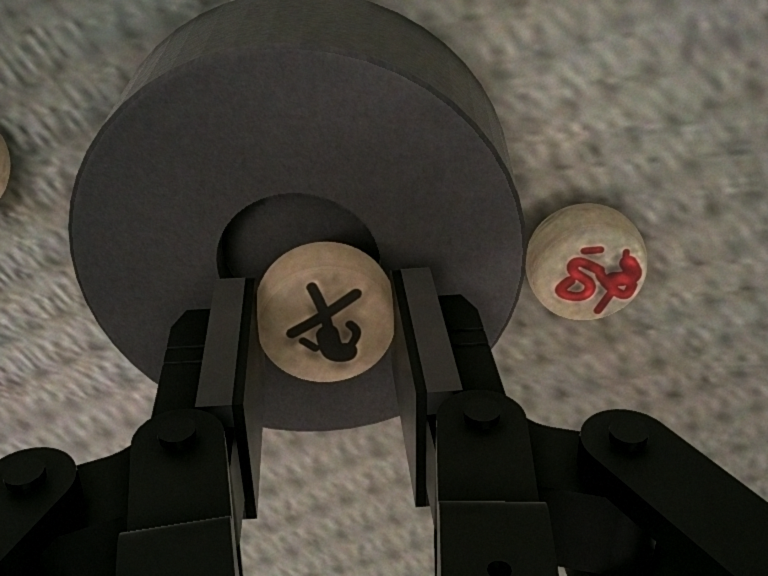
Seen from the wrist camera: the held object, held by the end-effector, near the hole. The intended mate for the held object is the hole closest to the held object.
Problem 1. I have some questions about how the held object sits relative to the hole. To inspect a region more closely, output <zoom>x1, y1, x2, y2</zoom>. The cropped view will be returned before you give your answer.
<zoom>120, 80, 530, 490</zoom>
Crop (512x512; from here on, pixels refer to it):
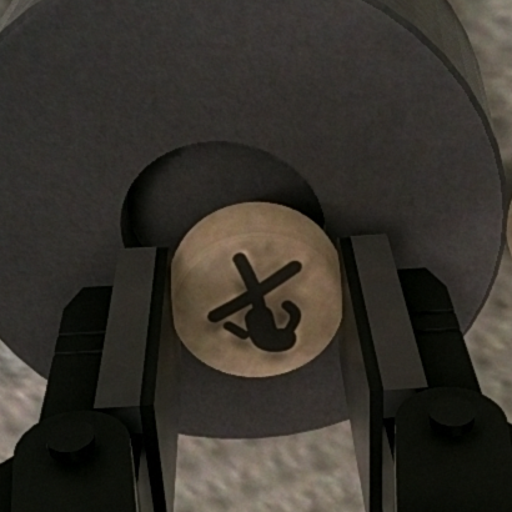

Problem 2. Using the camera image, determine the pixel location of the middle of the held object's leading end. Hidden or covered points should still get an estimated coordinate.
(255, 270)

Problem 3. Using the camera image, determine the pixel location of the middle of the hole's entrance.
(223, 231)

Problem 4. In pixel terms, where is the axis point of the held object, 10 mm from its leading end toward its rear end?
(257, 308)

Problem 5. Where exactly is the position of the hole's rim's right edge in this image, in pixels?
(324, 244)

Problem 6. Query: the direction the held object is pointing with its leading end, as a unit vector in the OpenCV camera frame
[-0.08, -0.52, 0.85]

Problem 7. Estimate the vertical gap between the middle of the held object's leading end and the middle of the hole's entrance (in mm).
4.1 mm

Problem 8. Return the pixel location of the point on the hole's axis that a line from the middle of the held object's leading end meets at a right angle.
(220, 247)

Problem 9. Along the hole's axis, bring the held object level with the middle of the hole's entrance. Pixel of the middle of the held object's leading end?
(257, 254)

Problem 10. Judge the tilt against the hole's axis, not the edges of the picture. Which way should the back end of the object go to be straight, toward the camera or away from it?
Away from the camera, by 3°.

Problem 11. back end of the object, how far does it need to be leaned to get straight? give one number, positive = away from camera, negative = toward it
+3°

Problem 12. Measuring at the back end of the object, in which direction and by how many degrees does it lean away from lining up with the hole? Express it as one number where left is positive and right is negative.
-5°

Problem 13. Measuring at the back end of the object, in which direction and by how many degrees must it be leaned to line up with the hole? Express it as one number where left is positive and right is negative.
+5°
